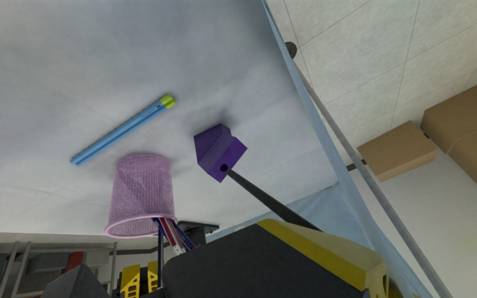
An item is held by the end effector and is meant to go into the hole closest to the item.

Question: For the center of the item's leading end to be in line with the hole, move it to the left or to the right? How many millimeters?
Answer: 3.6 mm right
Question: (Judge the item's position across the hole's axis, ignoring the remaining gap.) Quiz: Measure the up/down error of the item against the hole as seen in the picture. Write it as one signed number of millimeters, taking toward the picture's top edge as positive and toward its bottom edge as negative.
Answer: +3.2 mm
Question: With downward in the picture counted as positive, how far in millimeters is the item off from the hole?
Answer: -3.2 mm
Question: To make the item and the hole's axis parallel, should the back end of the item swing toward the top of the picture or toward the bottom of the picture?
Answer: Down
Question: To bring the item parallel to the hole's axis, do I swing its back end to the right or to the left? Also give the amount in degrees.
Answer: 5.8° right
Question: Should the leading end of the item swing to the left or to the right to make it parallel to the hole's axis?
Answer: Left
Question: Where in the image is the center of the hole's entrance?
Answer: (224, 167)
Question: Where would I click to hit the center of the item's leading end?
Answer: (228, 171)
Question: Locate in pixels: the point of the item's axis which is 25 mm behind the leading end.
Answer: (237, 177)
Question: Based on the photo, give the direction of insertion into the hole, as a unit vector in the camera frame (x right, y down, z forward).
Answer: [-0.45, -0.21, 0.87]
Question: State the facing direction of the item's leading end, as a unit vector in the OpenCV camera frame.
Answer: [-0.36, -0.12, 0.93]
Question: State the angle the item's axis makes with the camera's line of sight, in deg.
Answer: 22.8
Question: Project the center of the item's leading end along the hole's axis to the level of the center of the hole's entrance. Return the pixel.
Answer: (221, 165)
